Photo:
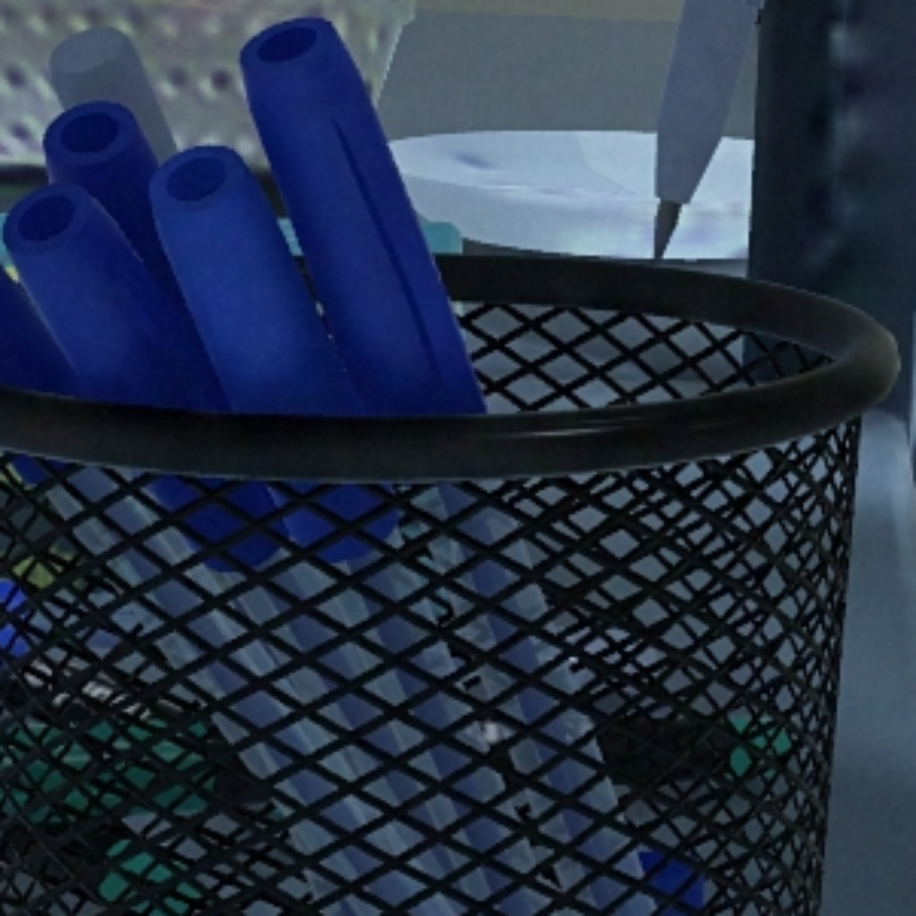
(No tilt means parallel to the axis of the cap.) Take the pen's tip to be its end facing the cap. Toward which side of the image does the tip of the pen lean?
Left
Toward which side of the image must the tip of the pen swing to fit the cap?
Right
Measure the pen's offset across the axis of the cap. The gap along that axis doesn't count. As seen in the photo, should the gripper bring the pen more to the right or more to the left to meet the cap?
It should bring it more to the right.
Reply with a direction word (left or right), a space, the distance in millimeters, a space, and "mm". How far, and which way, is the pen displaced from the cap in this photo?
left 0.7 mm
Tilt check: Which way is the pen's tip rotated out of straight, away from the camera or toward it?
The tip is rotated 7° toward the camera.
